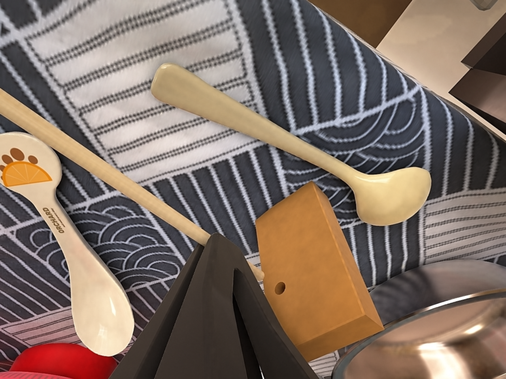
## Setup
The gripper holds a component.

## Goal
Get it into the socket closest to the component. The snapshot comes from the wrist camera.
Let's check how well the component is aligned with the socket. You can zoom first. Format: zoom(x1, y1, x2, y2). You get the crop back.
zoom(220, 240, 320, 340)
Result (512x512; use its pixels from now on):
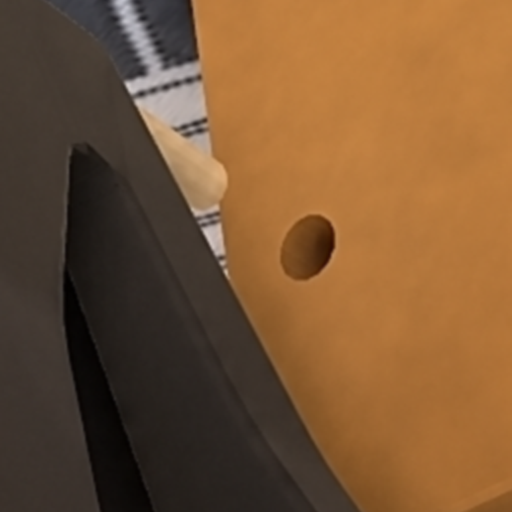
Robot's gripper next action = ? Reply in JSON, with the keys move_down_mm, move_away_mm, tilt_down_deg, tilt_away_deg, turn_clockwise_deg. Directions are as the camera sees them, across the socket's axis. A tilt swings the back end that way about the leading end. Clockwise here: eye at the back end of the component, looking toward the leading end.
{"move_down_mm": -0.4, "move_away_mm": 1.8, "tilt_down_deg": 0, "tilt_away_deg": 5, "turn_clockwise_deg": 0}
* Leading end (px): [209, 188]
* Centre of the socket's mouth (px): [307, 247]
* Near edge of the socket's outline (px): [329, 261]
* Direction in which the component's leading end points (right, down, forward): [0.59, 0.56, 0.58]
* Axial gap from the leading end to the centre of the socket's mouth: 14.8 mm
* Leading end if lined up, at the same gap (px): [199, 175]
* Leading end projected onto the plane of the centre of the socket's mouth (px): [318, 260]
